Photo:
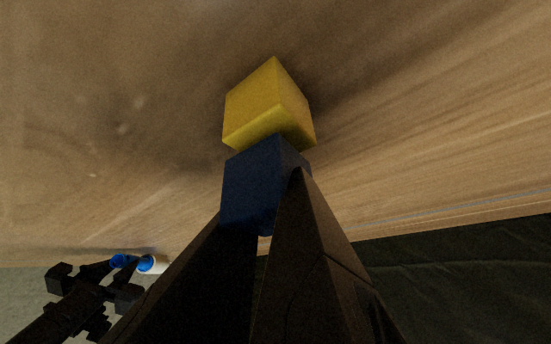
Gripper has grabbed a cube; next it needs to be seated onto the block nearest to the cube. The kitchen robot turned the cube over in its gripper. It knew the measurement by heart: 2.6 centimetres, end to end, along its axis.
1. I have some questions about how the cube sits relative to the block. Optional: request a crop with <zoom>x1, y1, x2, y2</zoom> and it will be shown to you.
<zoom>160, 90, 350, 280</zoom>
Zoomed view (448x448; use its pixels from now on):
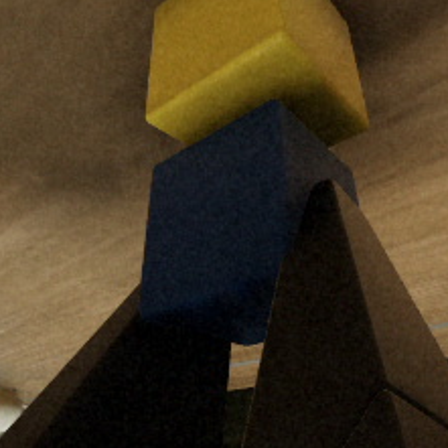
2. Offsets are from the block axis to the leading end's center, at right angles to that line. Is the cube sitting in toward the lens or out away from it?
out
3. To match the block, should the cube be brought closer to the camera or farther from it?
Closer
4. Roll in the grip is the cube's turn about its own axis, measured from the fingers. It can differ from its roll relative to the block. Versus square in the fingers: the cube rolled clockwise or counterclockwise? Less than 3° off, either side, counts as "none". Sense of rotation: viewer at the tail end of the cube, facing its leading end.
none
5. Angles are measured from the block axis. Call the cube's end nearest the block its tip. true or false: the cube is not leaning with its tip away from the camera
false
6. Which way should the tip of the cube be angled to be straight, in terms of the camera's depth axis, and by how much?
Toward the camera, 3°
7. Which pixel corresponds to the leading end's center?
(255, 167)
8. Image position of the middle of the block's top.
(262, 126)
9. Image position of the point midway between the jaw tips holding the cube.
(267, 221)
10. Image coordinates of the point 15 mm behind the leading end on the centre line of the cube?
(259, 247)
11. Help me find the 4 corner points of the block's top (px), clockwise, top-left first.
(141, 122), (282, 32), (373, 131), (249, 185)
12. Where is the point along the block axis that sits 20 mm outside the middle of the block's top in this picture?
(270, 238)
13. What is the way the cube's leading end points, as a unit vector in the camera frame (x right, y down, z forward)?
[-0.06, -0.84, 0.53]
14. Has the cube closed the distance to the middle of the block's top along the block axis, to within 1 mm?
No
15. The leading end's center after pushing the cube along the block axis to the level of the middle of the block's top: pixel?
(254, 146)
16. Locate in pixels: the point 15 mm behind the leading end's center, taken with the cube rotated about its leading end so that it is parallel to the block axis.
(260, 249)
